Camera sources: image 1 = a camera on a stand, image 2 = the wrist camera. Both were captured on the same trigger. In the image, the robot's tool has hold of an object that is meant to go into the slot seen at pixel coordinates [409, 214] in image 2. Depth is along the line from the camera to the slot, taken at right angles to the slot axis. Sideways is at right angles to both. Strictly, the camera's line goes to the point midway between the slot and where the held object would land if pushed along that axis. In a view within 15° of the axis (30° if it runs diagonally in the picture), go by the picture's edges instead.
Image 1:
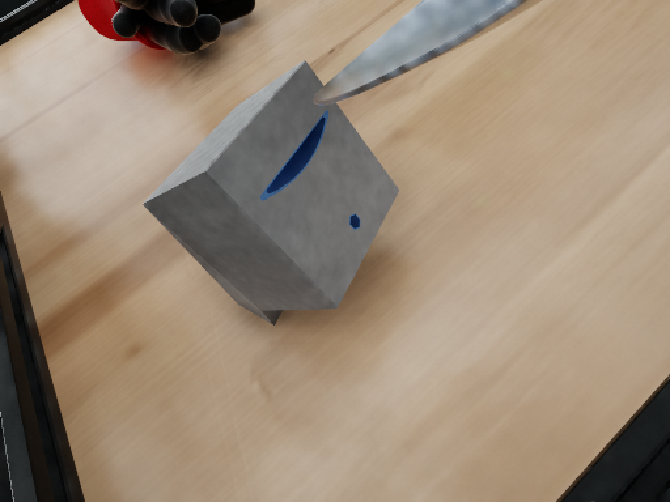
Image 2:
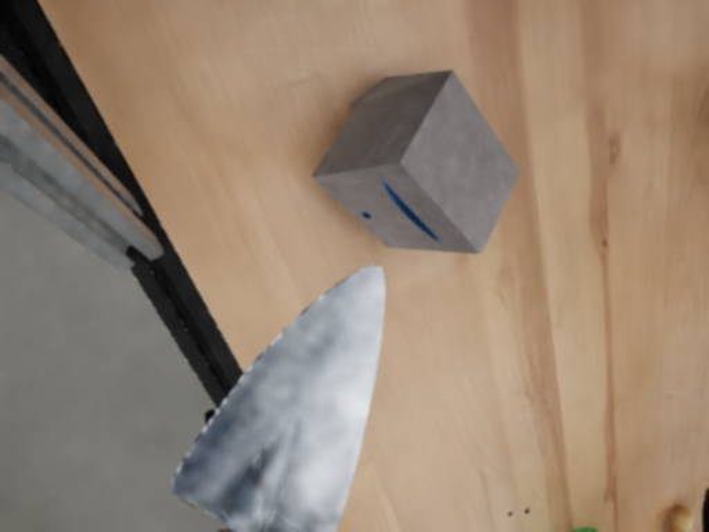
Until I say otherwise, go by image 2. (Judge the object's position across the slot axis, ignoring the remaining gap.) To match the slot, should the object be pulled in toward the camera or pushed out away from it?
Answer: Pushed out
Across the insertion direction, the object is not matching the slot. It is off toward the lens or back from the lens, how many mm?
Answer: Toward the lens, 19 mm.
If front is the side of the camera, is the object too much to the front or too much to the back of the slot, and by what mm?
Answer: Too much to the front, 19 mm.
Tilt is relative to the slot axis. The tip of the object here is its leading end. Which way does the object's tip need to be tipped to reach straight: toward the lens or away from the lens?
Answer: Toward the lens, by 2°.
